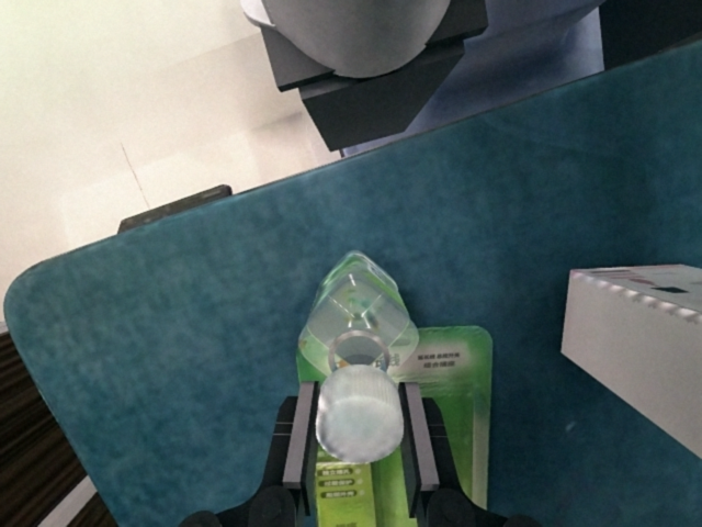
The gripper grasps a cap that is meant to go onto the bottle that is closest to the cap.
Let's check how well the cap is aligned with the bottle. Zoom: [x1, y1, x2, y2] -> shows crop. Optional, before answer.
[270, 280, 480, 490]
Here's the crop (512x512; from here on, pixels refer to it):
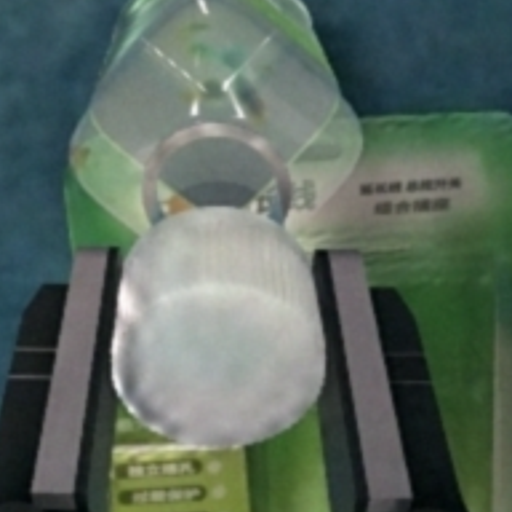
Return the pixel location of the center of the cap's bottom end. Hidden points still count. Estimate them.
(216, 285)
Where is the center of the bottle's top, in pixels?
(216, 194)
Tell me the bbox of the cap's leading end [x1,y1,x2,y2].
[120, 205, 312, 358]
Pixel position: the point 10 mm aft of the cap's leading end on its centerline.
(217, 332)
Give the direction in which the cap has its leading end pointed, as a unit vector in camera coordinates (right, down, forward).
[0.01, -0.35, 0.94]
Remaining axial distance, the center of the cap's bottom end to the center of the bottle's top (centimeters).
3.65 cm
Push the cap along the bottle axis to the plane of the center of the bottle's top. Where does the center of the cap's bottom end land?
(214, 180)
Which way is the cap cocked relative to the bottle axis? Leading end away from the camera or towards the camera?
Towards
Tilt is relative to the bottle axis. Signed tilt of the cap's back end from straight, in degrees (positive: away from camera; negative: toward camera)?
+8.7°
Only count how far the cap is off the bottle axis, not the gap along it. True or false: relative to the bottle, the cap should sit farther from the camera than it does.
True
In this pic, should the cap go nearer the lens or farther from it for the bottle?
Farther
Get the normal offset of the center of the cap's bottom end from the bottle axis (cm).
0.32
